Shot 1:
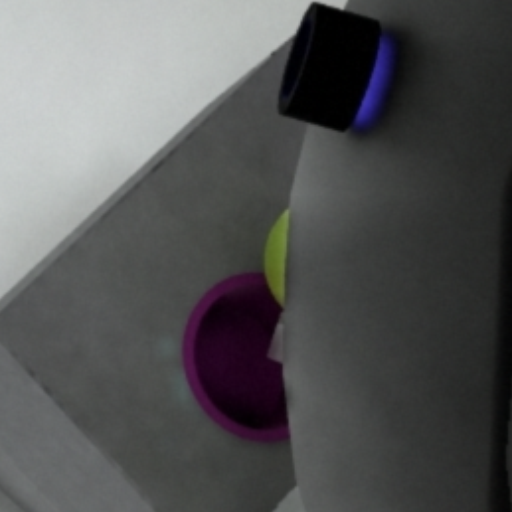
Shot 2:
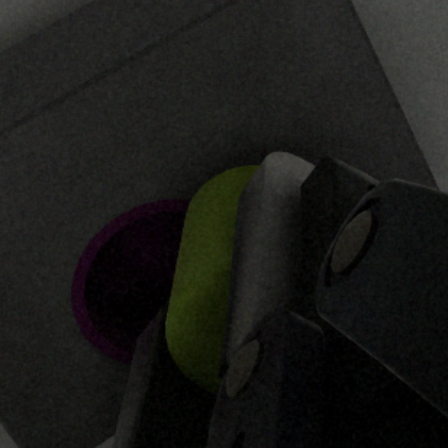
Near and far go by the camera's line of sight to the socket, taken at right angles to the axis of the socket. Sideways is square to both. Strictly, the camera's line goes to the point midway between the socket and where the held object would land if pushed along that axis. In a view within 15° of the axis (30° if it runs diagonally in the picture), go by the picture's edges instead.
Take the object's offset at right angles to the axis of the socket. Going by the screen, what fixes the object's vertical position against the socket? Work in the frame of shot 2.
Bring it lower

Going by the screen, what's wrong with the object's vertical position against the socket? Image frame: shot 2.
It's high

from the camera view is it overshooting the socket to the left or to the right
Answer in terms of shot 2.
to the right

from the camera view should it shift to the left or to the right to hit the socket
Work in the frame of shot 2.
to the left

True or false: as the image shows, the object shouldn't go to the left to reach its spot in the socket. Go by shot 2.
False

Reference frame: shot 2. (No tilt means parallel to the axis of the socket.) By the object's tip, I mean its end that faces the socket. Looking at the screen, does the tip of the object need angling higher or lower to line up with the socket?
Lower

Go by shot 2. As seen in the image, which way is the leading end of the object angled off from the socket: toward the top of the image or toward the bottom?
top

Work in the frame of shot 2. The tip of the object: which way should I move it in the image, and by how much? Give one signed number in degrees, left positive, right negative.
21°

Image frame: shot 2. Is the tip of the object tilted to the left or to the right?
The tip is tilted to the right.
